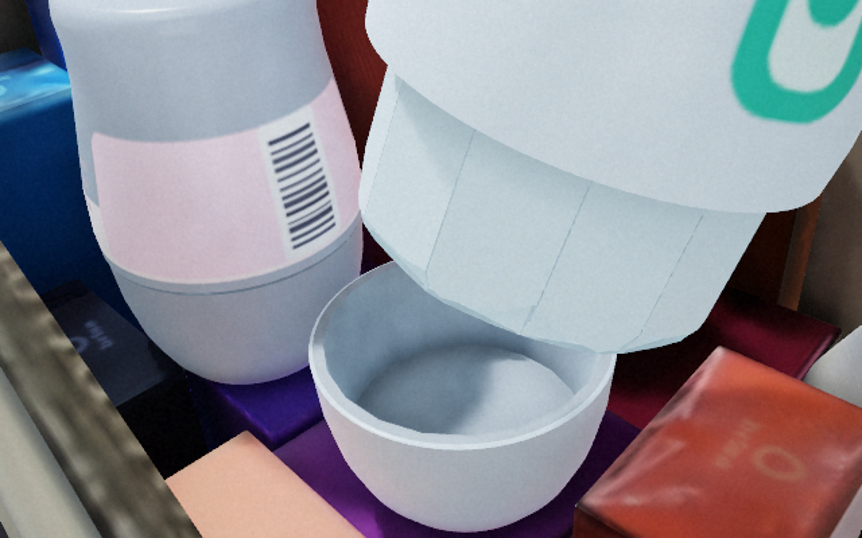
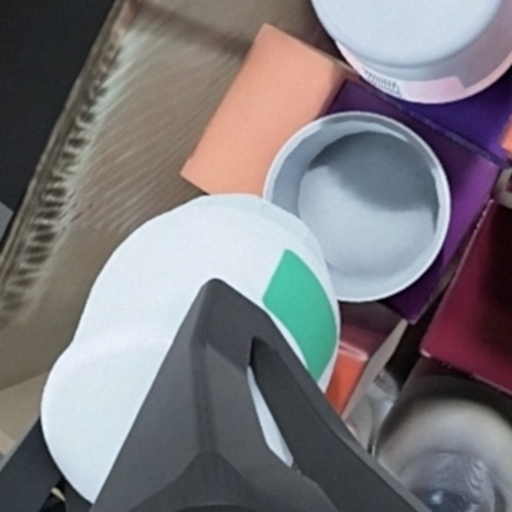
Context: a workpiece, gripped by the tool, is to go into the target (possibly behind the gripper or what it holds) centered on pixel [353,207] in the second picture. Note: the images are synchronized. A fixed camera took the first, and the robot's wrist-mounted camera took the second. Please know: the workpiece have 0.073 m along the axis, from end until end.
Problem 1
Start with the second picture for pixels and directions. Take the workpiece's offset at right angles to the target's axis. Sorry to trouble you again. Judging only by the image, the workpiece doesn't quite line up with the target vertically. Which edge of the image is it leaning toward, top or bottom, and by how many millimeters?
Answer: Bottom, 16.5 mm
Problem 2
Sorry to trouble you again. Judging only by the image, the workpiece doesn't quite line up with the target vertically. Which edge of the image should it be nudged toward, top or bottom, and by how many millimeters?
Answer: Top, 16.5 mm
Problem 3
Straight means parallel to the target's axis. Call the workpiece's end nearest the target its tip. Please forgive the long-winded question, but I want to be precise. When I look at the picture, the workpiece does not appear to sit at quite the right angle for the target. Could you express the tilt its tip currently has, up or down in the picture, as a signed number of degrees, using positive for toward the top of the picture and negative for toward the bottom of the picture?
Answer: +18°
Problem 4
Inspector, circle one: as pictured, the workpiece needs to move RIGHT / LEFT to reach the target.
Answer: Right
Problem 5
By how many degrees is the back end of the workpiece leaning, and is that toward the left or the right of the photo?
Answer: 7°, toward the right.
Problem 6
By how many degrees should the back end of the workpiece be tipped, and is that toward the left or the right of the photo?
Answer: 7°, toward the left.
